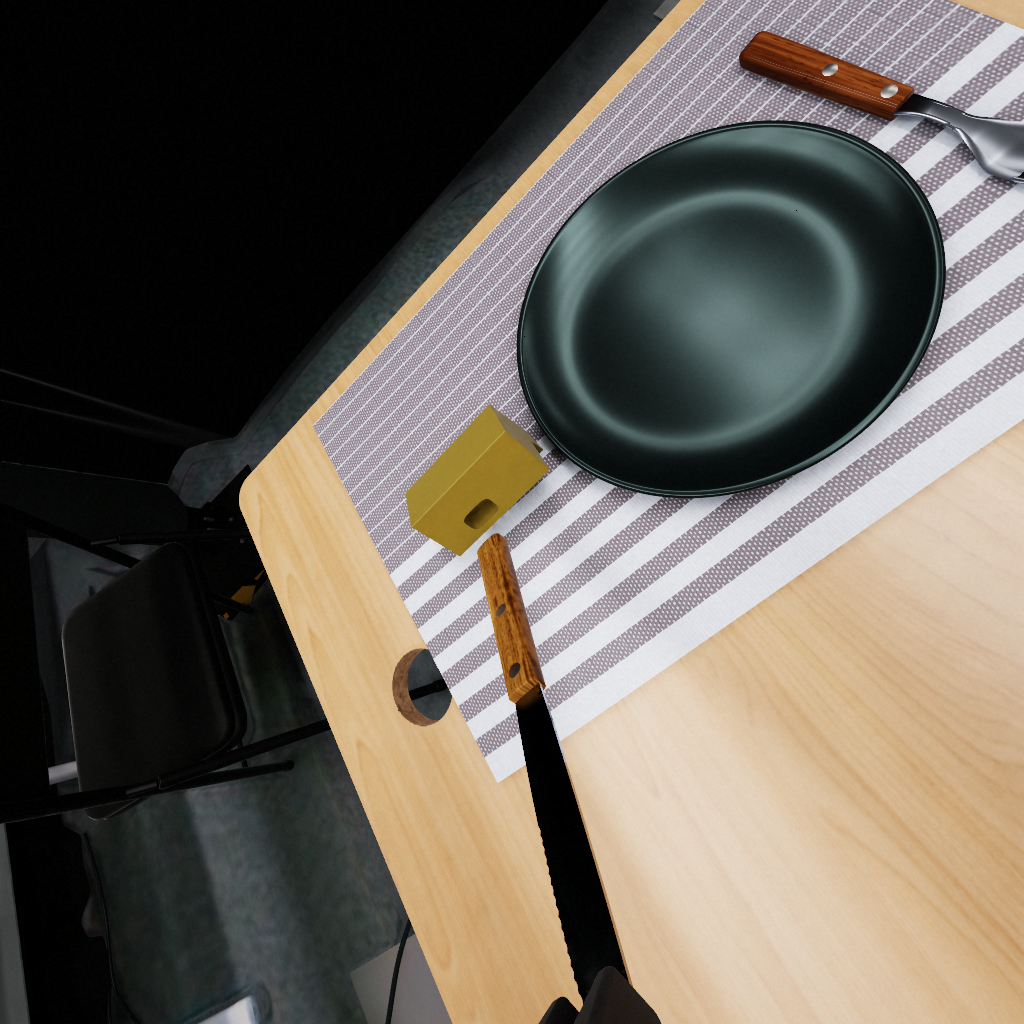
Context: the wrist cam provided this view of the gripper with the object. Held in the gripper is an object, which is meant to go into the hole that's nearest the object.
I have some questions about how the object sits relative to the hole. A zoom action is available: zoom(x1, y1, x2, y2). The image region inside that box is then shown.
zoom(420, 470, 600, 650)
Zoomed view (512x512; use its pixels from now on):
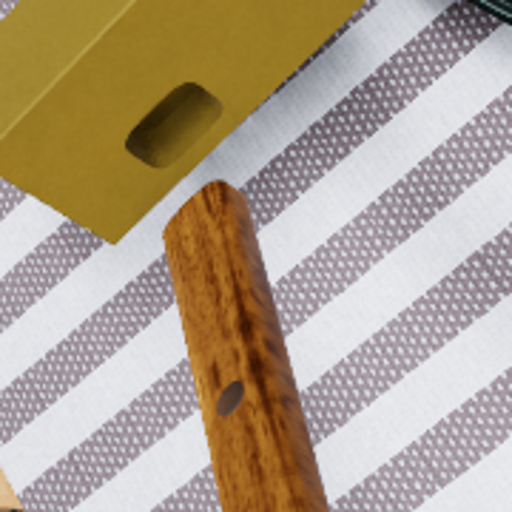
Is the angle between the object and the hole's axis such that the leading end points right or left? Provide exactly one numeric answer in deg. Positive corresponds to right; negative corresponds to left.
3
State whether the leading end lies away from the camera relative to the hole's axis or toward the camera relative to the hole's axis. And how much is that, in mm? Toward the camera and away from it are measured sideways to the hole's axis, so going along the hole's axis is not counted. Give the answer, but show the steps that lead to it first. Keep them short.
Leading end at (202, 209), hole at (174, 126)
Gap along the axis ≈ 18.6 mm
Pushed straight in, it lands at (181, 152)
Its miss has a component of 27.3 px away from the camera
Scale that way ≈ 4.08 px/mm
Offset = 27.3 / 4.08 = 6.7 mm
=> away, 6.7 mm
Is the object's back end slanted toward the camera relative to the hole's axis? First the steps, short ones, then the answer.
Leading end at (202, 209)
50 mm back along its center line: (247, 383)
If it were straight, that would be at (273, 399)
The difference has a component of 23.3 px toward the camera
At about 4.35 px/mm, that's 23.3 / 4.35 = 5.4 mm
Its back end leans asin(5.4 / 50) = 6° that way, so its leading end points away from the camera
=> yes
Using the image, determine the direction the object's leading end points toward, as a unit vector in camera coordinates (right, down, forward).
[-0.18, -0.49, 0.86]
